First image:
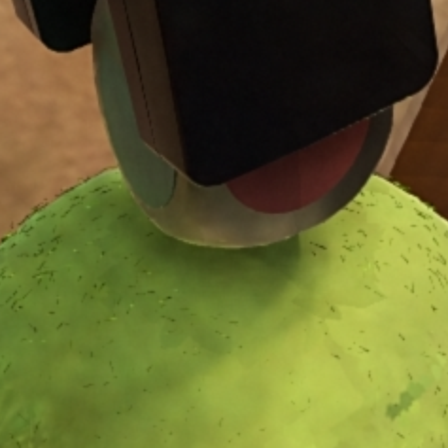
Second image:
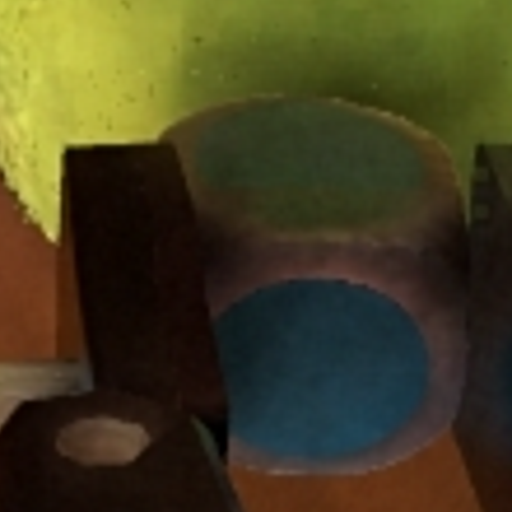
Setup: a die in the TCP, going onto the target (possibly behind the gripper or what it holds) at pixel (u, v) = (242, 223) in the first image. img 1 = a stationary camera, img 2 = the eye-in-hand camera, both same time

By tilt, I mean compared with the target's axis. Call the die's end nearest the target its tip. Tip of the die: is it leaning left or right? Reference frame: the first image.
Right.
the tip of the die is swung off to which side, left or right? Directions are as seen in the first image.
right
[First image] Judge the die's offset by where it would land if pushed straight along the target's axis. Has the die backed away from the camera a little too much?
No
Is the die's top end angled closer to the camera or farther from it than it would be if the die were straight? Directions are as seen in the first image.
It's angled farther from the camera.
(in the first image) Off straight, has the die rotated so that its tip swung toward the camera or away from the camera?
Toward the camera
